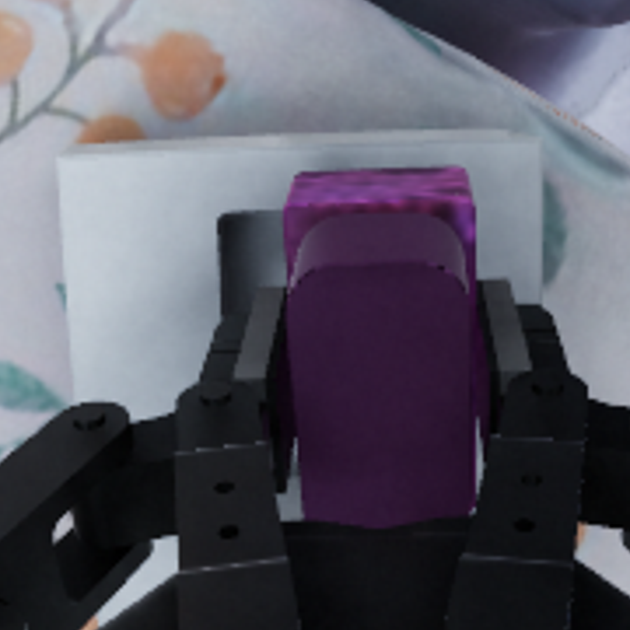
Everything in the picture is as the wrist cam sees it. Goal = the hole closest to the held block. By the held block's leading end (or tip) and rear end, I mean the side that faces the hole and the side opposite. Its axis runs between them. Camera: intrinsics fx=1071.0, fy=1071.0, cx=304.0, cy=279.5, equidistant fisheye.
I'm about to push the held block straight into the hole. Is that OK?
No. Tilt the held block's rear end 13° right and 12° up in the image, pivoting on its leading end. Roll it 3° clockwise, as seen from its rear end. Shift the held block 13.6 mm left and 11.2 mm down in the image. Then guide it straight in.
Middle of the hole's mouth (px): (309, 369)
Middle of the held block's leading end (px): (387, 325)
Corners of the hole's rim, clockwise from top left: (216, 212), (391, 204), (394, 511), (232, 525)
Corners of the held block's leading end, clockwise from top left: (291, 171), (468, 164), (471, 462), (314, 465)
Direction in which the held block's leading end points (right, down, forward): [0.08, -0.39, 0.92]
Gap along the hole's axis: 10.4 mm
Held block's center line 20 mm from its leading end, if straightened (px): (411, 351)
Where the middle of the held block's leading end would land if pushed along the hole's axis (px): (376, 313)
